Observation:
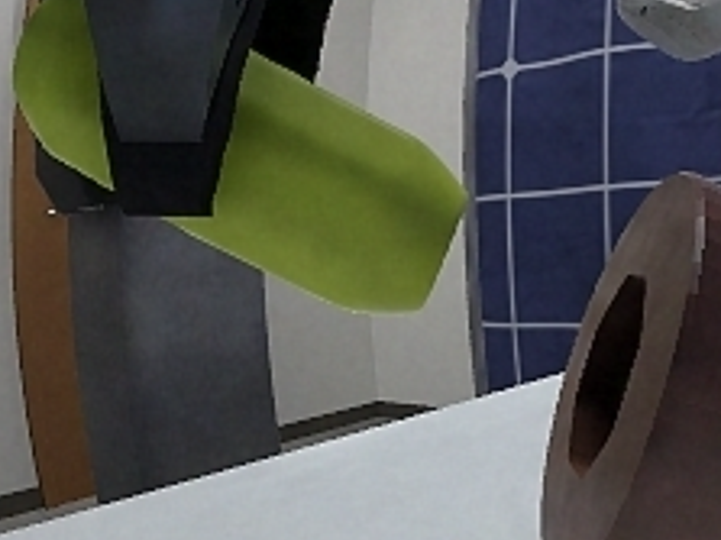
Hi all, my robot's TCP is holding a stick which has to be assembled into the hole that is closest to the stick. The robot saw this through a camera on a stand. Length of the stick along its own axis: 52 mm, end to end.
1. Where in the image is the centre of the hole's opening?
(603, 372)
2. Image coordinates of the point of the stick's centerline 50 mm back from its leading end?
(59, 49)
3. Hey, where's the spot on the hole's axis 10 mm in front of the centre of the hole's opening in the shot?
(508, 339)
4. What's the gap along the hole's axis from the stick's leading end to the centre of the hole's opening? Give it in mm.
19 mm
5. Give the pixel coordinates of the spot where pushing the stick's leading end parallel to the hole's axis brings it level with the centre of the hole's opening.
(604, 315)
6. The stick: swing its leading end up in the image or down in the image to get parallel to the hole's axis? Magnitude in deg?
Up, 3°
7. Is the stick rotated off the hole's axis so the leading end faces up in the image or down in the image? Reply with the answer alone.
Down
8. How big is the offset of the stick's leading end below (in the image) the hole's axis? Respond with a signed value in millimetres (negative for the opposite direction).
-6
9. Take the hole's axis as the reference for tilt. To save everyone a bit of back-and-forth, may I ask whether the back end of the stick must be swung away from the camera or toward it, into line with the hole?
Away
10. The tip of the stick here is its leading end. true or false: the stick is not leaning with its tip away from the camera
false
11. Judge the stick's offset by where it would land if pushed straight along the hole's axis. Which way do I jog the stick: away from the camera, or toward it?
toward
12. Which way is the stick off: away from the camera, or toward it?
away
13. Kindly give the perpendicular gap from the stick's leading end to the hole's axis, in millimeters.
10 mm
